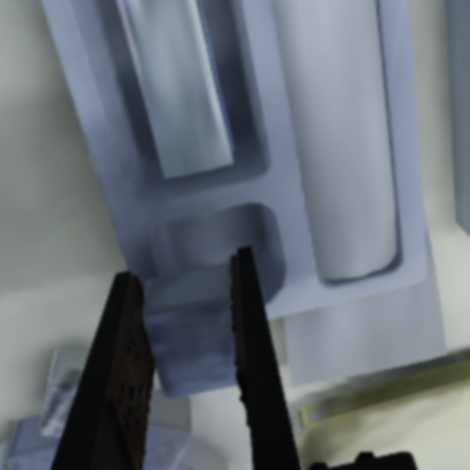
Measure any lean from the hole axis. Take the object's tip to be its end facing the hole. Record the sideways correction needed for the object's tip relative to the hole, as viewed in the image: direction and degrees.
Left, 3.0°
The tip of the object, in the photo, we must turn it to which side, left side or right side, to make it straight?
left
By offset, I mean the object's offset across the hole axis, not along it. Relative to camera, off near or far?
Far
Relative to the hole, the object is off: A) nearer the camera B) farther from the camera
B
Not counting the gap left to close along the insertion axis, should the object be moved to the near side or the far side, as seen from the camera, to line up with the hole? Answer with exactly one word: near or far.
near
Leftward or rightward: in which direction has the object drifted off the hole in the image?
Leftward
